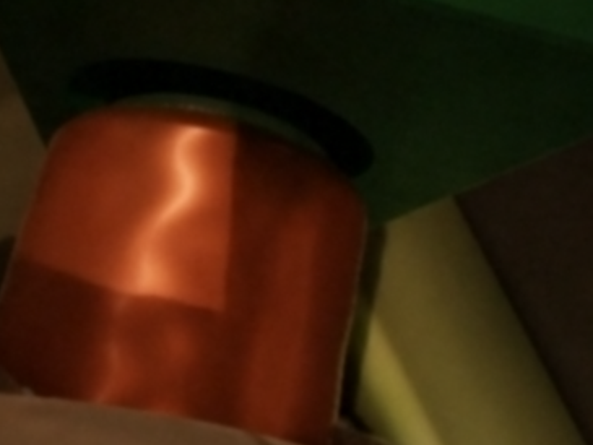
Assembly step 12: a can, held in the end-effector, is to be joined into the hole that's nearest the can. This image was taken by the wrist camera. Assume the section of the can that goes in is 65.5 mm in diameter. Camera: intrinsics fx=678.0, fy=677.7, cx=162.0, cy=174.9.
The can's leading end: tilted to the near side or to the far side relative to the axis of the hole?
Far side

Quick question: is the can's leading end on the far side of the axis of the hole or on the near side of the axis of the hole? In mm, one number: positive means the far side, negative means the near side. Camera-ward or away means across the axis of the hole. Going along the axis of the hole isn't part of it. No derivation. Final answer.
-3.0

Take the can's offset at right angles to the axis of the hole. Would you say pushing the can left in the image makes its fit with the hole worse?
No

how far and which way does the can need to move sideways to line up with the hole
0.7 mm left
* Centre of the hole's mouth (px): (214, 131)
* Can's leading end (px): (213, 147)
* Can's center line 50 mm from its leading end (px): (154, 390)
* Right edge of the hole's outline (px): (368, 170)
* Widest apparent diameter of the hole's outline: 319 px
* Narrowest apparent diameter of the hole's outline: 100 px
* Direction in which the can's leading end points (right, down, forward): [0.25, -0.92, 0.31]
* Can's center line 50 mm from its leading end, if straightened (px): (151, 389)
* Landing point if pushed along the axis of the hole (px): (218, 128)
